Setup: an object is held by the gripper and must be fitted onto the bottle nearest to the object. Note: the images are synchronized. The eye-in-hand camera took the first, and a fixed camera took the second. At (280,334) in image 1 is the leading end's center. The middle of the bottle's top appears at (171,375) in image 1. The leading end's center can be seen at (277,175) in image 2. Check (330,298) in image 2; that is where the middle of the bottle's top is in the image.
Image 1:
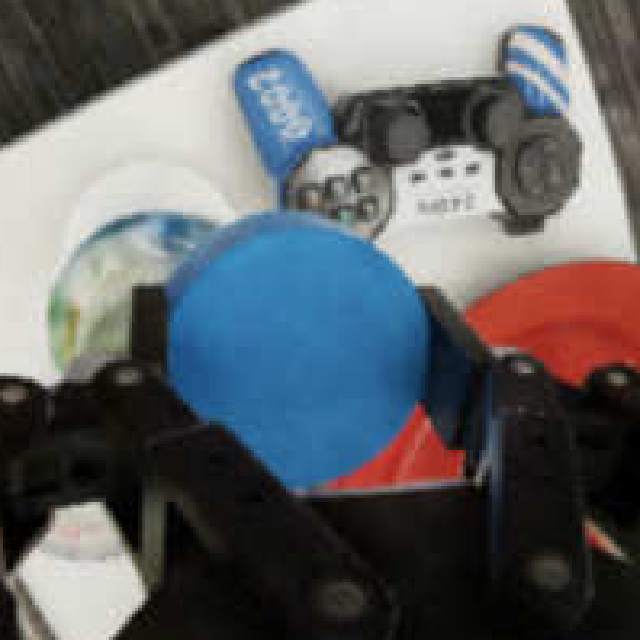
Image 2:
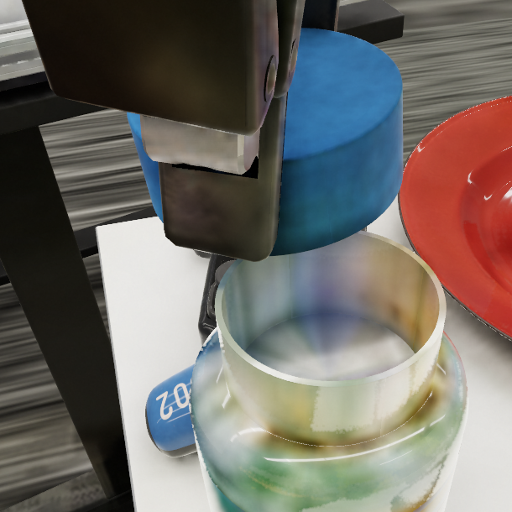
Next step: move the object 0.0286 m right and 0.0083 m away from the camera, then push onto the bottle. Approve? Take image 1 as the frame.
Not yet. That move goes the wrong way. Tilt the object's tail end 5 degrees away from the camera, pivoting on its leading end. Move the object 0.0286 m left and 0.0083 m away from the camera. Then push it straight on.
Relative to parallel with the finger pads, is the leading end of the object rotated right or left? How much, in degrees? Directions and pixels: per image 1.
0 degrees
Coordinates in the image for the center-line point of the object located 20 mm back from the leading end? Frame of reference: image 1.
(297,364)
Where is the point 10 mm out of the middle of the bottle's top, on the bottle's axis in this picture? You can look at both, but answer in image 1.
(174,393)
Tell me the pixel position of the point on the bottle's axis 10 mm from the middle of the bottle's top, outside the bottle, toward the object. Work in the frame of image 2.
(331,264)
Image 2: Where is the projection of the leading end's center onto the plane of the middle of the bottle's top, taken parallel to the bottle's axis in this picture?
(279,224)
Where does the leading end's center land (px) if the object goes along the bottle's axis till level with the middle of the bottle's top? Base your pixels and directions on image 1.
(268,312)
